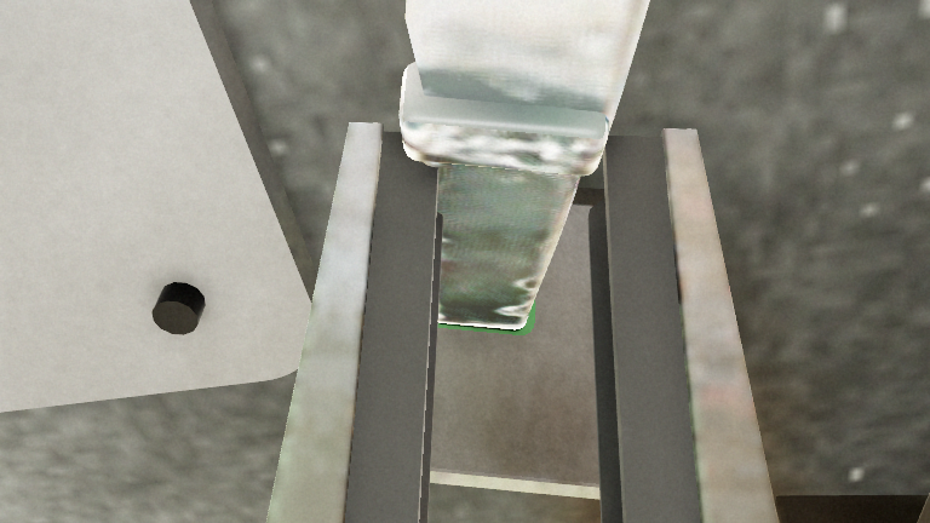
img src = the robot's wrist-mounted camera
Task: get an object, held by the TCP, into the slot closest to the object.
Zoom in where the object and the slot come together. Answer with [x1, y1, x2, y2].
[320, 120, 620, 420]
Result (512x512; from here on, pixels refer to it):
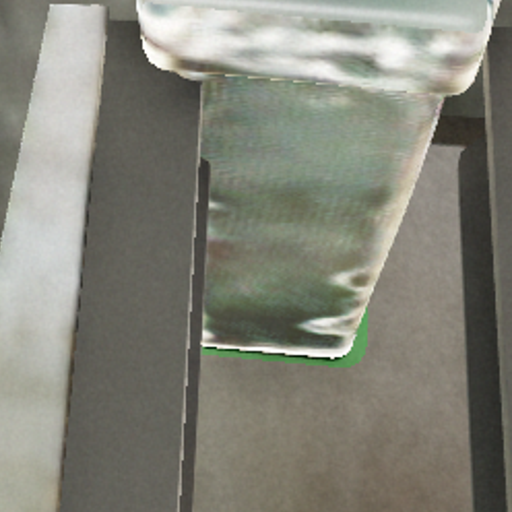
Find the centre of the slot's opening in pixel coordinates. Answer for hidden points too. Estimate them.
(273, 321)
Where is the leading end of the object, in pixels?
(270, 326)
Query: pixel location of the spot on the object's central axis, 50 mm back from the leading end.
(286, 206)
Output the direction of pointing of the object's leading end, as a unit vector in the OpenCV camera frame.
[-0.02, 0.29, 0.96]
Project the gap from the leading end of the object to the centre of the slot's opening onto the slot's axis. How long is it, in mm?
Unclear from nearly end-on: probably 21 to 45 mm. A look from the side would settle it.
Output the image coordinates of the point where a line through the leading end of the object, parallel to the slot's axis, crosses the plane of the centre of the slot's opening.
(266, 368)
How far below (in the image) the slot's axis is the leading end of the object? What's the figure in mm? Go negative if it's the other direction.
6.9
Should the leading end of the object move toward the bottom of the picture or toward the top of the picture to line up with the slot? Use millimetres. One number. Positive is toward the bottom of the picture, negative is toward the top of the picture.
-6.9
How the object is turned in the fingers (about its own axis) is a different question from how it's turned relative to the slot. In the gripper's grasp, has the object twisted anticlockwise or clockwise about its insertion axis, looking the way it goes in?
Clockwise
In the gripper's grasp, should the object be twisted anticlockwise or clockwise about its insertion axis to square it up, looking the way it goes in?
Anticlockwise
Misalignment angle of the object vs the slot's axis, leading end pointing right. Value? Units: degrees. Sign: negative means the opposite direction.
-1
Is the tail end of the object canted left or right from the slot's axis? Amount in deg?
Right, 1°
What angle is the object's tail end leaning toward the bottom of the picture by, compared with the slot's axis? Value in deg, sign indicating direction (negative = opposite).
0
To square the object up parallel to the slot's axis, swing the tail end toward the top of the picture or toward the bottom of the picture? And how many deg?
0°
